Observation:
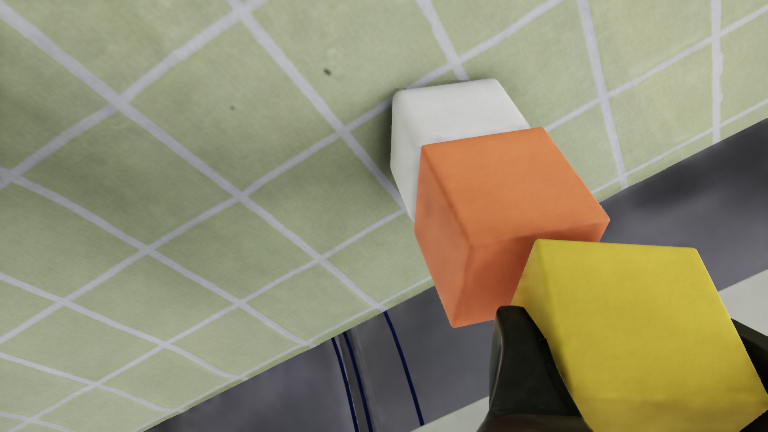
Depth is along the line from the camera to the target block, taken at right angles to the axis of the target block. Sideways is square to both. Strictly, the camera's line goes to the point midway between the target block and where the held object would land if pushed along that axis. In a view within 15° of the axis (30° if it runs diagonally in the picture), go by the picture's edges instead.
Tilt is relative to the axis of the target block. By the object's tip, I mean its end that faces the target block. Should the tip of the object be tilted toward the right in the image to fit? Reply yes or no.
no
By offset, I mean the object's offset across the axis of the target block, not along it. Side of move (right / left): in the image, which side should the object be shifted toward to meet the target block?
Left
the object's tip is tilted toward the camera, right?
no
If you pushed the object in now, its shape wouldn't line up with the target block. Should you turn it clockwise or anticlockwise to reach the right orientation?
Turn it anticlockwise.
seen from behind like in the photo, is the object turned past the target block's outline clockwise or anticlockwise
clockwise
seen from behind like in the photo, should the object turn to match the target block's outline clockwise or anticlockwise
anticlockwise
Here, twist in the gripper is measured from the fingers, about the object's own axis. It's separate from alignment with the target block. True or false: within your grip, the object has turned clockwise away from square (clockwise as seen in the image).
True
